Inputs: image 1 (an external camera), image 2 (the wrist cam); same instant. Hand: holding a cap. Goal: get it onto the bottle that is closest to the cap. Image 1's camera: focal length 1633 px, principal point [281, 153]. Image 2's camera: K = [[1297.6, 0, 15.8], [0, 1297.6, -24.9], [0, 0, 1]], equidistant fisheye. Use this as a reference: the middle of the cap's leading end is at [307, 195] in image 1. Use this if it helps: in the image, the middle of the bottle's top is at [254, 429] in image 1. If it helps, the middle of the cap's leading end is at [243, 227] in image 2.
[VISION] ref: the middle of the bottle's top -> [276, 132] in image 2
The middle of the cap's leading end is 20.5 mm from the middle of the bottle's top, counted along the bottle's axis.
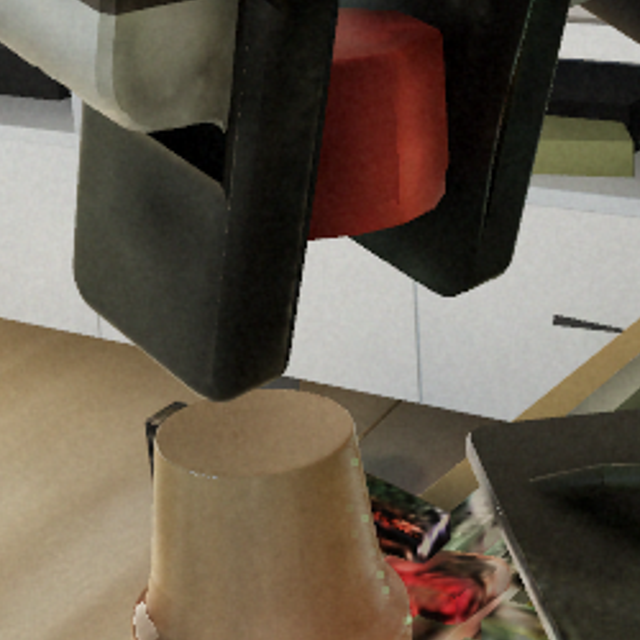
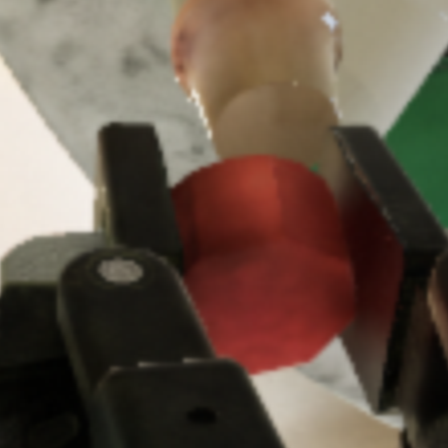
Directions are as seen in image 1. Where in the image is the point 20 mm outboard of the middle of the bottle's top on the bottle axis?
[236, 219]
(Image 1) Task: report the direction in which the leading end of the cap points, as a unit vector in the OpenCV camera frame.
[0.07, 0.96, 0.28]
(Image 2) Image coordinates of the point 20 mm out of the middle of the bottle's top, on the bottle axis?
[298, 233]
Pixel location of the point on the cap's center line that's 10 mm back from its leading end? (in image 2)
[254, 285]
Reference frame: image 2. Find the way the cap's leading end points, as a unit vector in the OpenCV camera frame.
[0.01, -0.55, 0.84]
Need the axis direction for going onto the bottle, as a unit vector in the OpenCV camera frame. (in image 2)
[0.02, -0.55, 0.83]
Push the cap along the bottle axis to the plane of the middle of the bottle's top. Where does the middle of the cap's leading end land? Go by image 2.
[226, 123]
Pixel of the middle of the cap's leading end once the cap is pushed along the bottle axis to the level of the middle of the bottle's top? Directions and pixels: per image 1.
[322, 406]
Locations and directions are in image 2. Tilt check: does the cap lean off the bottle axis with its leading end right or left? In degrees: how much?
0 degrees
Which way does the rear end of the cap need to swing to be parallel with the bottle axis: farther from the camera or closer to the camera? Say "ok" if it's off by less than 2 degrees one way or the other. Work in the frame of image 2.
ok
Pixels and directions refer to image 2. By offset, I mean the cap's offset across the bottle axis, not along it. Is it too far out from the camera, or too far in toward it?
Too far in toward the camera, 3.4 mm.
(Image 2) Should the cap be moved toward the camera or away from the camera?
away from the camera
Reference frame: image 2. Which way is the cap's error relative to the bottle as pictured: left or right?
Left
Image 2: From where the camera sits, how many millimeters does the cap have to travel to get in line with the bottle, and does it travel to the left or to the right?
6.6 mm, to the right
